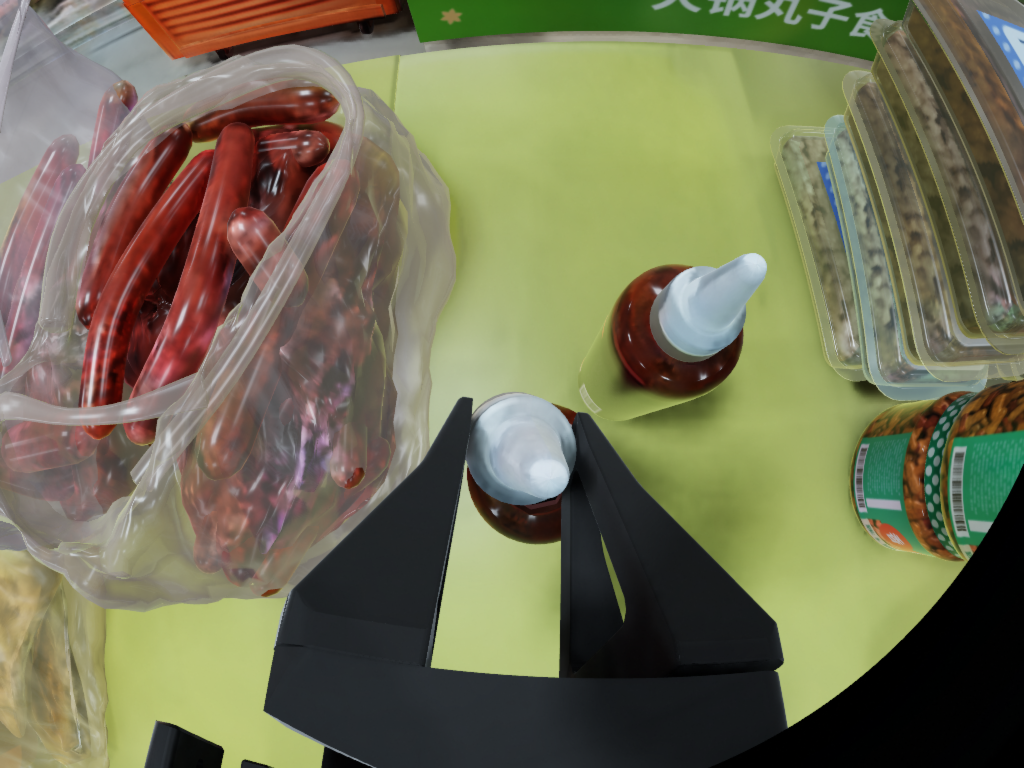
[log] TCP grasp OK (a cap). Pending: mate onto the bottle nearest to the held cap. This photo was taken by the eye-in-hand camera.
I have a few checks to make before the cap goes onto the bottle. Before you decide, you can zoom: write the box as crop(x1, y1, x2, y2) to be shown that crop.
crop(370, 330, 590, 550)
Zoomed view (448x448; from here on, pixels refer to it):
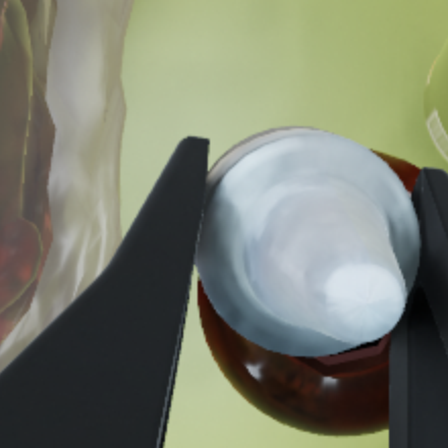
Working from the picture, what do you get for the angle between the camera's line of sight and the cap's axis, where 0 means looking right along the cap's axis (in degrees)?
9°
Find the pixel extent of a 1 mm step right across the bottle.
7.1
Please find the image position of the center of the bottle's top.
(339, 296)
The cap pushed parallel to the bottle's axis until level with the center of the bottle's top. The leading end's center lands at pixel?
(295, 231)
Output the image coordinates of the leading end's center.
(292, 229)
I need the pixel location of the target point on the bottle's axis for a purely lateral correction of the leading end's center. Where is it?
(339, 297)
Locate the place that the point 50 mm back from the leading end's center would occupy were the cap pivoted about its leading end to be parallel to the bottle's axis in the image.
(258, 204)
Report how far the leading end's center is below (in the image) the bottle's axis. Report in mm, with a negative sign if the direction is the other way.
-9.3
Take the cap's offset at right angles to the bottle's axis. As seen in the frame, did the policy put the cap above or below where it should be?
Above
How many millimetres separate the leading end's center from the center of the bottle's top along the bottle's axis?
Can't tell exactly when looking along the axis: roughly 0 to 16 mm. A look from the side would help.
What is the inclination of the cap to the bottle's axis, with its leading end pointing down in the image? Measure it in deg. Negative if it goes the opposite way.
-9
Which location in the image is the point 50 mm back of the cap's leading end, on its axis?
(351, 289)
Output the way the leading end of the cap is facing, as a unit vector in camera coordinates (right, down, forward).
[-0.10, 0.00, 0.99]
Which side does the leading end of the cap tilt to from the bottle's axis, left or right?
Left
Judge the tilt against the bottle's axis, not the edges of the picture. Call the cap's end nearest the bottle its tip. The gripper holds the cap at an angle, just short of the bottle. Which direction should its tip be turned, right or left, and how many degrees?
Right, 9 degrees
